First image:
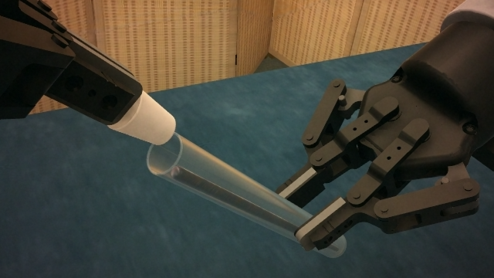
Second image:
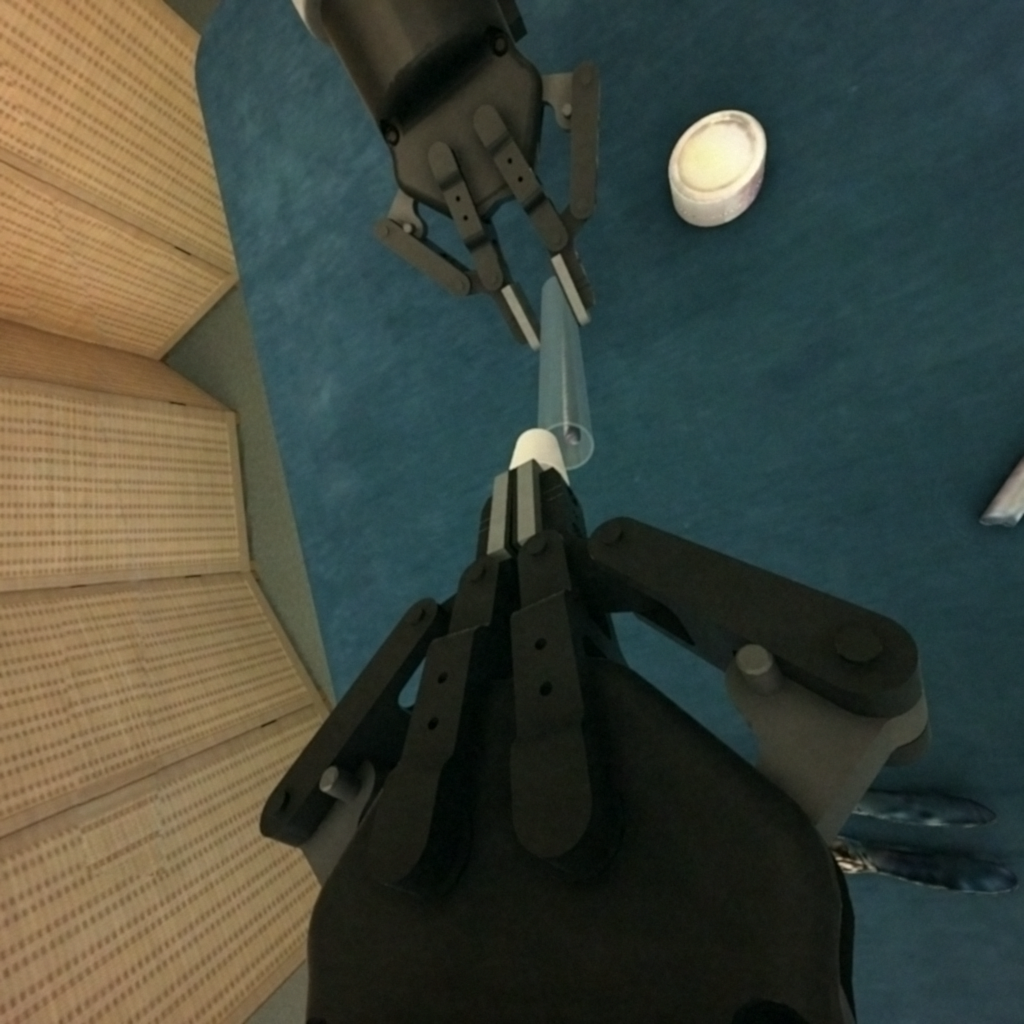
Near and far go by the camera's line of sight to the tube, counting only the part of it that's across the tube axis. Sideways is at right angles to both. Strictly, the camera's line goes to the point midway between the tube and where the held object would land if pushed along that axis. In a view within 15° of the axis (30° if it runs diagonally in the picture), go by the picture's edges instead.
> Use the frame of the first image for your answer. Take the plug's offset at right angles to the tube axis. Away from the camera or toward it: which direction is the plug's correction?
Toward the camera.
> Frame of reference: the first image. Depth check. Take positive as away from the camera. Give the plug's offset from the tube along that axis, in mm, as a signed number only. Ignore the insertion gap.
+6
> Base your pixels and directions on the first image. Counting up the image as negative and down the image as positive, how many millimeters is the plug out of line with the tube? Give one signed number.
-9 mm
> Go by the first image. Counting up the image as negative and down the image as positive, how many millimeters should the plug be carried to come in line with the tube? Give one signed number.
+9 mm
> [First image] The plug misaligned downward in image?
No
